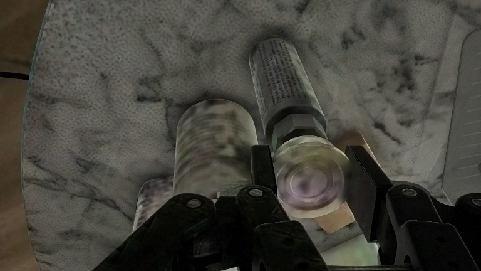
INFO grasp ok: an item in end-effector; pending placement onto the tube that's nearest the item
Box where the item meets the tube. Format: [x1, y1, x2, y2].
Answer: [250, 110, 360, 220]
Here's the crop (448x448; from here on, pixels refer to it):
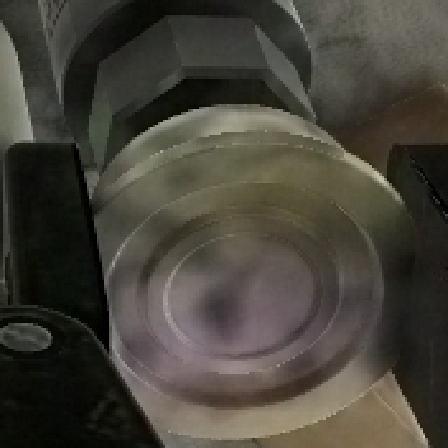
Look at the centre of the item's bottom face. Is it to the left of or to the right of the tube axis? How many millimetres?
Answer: Left, 0.6 mm
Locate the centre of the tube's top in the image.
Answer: (207, 150)
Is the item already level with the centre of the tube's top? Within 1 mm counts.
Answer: No
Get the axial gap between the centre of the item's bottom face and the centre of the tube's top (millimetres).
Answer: 11.3 mm
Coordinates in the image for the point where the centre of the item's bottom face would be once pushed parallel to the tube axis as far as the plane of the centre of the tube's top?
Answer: (203, 153)
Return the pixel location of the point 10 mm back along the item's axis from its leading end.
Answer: (238, 282)
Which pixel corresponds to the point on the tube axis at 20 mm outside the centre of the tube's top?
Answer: (248, 279)
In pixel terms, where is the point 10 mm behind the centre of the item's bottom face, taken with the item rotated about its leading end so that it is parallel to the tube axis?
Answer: (246, 292)
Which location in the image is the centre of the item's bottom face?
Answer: (225, 224)
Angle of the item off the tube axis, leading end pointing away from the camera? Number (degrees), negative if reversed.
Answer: 9
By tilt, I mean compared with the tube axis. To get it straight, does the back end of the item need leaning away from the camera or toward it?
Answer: Away from the camera
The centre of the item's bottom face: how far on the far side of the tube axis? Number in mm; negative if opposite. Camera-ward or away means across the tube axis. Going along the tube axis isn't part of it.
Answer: 0.3
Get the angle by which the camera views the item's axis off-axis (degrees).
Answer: 35°
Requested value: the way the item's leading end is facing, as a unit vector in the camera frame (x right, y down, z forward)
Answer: [0.01, -0.51, 0.86]
